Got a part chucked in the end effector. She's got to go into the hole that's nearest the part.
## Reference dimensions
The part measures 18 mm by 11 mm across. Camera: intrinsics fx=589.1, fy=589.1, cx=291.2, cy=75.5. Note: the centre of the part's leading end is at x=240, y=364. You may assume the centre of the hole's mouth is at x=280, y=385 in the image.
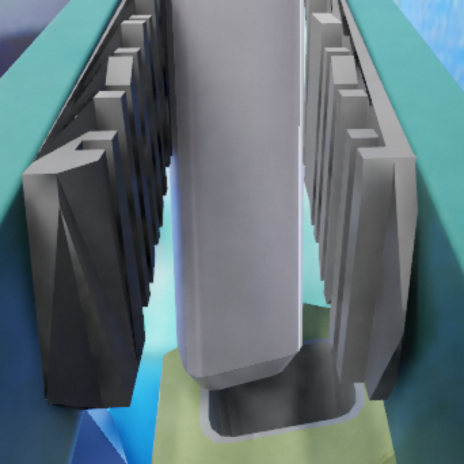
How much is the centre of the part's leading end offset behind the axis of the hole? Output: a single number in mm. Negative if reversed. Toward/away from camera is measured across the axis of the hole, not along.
2.9
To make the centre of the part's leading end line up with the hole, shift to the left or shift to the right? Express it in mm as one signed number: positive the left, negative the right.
-5.6
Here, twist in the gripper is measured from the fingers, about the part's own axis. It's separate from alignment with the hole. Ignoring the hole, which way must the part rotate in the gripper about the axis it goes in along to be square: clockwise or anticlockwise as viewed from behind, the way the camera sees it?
clockwise
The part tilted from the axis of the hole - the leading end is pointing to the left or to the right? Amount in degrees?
6° left
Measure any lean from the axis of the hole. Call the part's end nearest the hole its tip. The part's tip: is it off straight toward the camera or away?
Toward, by 4°.
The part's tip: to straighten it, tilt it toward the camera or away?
Away, by 4°.
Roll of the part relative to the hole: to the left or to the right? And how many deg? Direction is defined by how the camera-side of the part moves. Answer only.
14° right
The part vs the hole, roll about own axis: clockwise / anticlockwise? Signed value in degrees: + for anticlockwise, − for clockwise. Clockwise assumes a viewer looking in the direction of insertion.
14
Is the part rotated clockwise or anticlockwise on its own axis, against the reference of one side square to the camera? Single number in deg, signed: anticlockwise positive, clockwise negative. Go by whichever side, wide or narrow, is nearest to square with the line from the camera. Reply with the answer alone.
15
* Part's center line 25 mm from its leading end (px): x=237, y=213
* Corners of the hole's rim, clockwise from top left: x=208, y=361, x=340, y=338, x=362, y=413, x=207, y=441
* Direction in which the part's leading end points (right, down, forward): [0.00, 0.97, 0.23]
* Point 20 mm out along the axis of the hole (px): x=266, y=273
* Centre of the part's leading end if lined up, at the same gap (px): x=278, y=371
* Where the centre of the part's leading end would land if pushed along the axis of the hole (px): x=242, y=377
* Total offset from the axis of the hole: 6.3 mm
